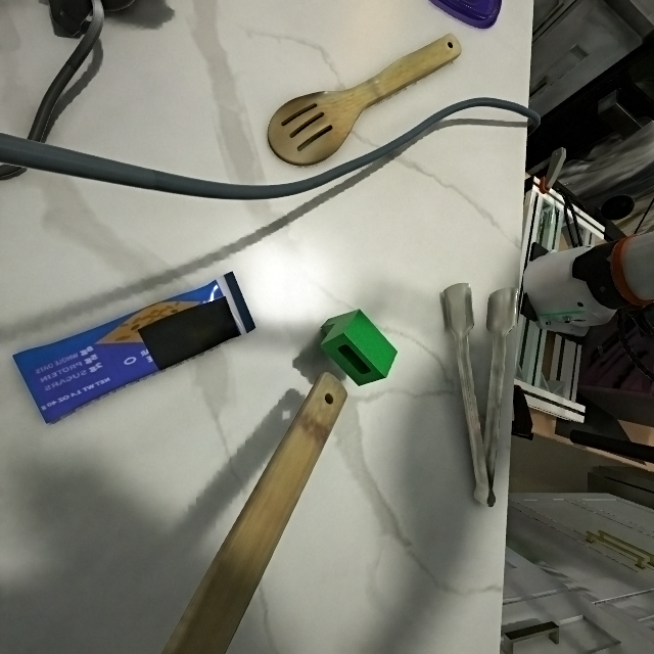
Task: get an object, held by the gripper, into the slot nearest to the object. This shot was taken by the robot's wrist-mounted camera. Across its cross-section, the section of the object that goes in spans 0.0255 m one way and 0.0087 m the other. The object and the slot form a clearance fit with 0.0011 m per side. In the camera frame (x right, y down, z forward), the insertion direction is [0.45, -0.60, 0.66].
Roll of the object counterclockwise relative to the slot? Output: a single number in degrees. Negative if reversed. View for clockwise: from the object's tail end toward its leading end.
2
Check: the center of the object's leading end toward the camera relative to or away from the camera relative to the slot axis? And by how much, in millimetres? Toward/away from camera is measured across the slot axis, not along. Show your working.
Leading end at (335, 380), slot at (354, 359)
Gap along the axis ≈ 10.8 mm
Pushed straight in, it lands at (341, 370)
Its miss has a component of 15.8 px away from the camera
Scale that way ≈ 0.83 px/mm
Offset = 15.8 / 0.83 = 19.0 mm
Answer: Away, 19.0 mm
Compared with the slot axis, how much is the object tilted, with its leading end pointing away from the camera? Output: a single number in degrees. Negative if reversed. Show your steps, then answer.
If it were straight, the object would be seen about 57° from end-on
It's seen about 50° from end-on
Its tail end leans 57 - 50 = 7° toward the camera, so its leading end points away from the camera
Answer: 7
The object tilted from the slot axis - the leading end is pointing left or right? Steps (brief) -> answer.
Leading end at (335, 380)
50 mm back along its center line: (305, 437)
If it were straight, that would be at (300, 439)
The difference has a component of 3.1 px right
At about 1.65 px/mm, that's 3.1 / 1.65 = 1.9 mm
Its tail end leans asin(1.9 / 50) = 2° that way, so its leading end points left
Answer: Left
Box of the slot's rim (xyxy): [336, 343, 372, 374]
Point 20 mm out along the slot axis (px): (342, 380)
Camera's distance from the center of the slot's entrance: 20.2 cm
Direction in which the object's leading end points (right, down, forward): [0.38, -0.55, 0.74]
